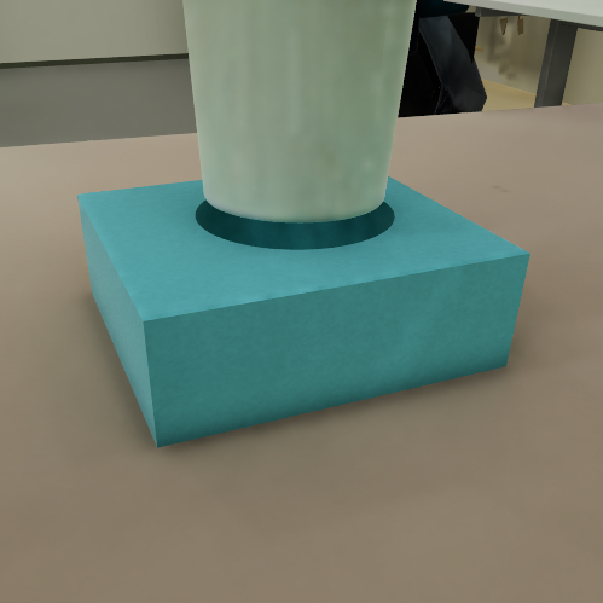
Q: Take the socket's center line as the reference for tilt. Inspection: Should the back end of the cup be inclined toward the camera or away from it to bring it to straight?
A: The back end should be inclined 4° toward the camera.
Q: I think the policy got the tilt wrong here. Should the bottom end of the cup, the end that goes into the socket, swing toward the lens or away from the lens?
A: away
